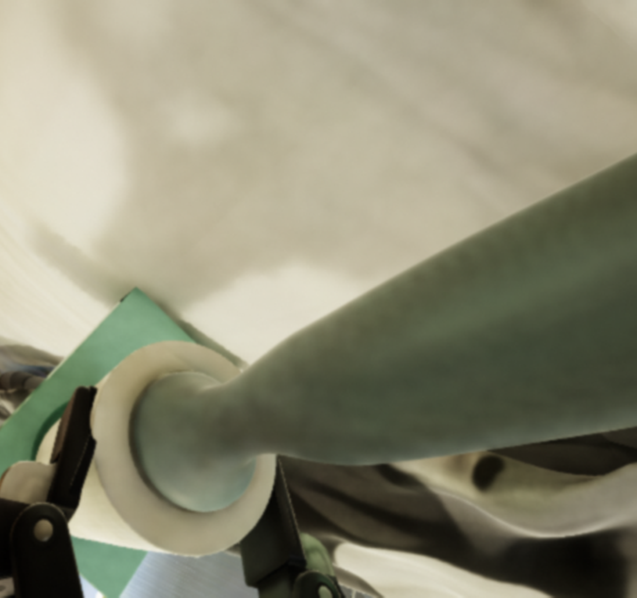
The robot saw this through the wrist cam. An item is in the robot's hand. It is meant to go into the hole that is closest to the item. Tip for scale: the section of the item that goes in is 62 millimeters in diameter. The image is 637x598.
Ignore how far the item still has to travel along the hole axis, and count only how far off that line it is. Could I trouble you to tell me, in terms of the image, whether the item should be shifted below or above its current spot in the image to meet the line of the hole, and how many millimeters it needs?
Above, 5.1 mm

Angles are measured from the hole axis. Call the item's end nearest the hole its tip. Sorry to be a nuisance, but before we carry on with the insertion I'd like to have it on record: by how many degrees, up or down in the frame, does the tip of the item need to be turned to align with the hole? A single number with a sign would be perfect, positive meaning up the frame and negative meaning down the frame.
+11.2°

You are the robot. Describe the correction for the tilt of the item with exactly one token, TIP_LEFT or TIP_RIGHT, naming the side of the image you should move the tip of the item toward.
TIP_RIGHT
